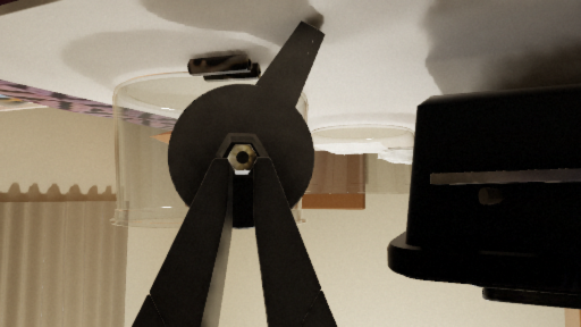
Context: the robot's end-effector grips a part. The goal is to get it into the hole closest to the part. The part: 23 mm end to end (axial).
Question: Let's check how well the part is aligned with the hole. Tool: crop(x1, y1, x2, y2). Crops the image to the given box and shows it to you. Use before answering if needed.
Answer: crop(180, 100, 300, 220)
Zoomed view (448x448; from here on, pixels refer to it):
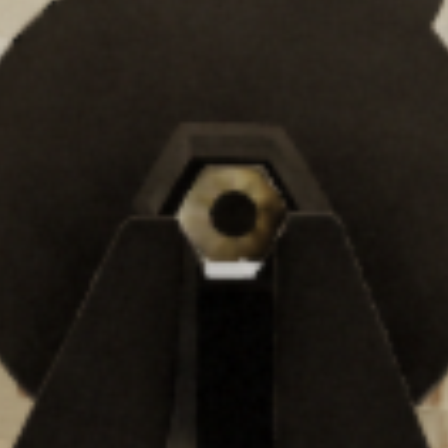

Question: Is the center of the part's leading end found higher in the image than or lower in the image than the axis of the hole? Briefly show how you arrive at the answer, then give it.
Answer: Leading end at [229, 237], hole at [233, 206]
Gap along the axis ≈ 4.1 mm
Pushed straight in, it lands at [228, 241]
Its miss has a component of 35.2 px toward the bottom of the picture
Scale that way ≈ 13.73 px/mm
Offset = 35.2 / 13.73 = 2.6 mm
So: lower
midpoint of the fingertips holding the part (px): [247, 230]
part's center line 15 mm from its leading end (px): [232, 223]
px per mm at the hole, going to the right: 14.0
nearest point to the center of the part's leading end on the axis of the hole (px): [234, 201]
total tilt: 1°
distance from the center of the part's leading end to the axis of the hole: 2.6 mm
